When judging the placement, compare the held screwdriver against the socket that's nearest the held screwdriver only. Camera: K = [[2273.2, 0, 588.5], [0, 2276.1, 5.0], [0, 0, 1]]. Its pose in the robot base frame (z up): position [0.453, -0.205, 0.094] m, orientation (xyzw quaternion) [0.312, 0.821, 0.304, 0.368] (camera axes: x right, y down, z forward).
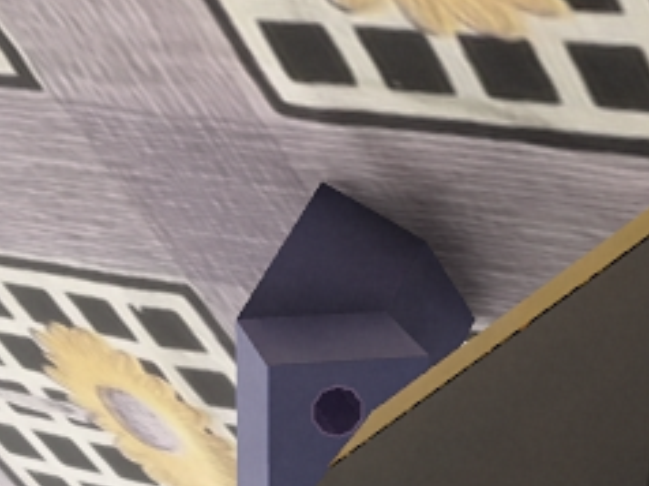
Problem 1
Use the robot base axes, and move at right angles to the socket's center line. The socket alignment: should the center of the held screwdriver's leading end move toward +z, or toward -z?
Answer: +z
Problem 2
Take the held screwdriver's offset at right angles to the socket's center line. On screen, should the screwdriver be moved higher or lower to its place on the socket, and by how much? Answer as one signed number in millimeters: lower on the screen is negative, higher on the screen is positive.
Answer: -2.9 mm
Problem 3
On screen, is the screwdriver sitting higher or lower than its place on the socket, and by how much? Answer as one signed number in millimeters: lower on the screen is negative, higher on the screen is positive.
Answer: +2.9 mm
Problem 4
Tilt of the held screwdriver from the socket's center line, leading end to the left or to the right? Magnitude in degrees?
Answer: Unclear from this view: probably between 32° left and 18° right. I'd look again from closer, or from another side.
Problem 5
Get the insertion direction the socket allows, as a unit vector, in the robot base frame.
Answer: [0.89, 0.00, -0.46]
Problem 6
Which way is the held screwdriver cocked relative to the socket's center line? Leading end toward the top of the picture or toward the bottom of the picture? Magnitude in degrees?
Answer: Can't tell exactly from this view: somewhere between 0° and 50° down. I'd look again from closer, or from another side.
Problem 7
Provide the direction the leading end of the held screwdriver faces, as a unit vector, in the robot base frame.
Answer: [0.96, 0.09, -0.28]
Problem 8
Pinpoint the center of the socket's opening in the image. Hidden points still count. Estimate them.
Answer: (337, 411)
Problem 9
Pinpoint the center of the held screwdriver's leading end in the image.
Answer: (376, 418)
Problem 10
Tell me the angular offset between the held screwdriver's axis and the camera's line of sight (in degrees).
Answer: 14°
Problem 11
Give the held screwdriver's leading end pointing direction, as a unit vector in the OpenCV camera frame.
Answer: [-0.33, 0.13, 0.94]
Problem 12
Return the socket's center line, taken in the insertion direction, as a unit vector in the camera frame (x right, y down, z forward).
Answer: [-0.29, -0.07, 0.96]
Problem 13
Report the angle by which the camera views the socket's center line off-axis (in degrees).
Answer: 18°
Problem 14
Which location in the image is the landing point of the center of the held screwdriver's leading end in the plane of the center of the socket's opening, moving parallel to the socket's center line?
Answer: (354, 391)
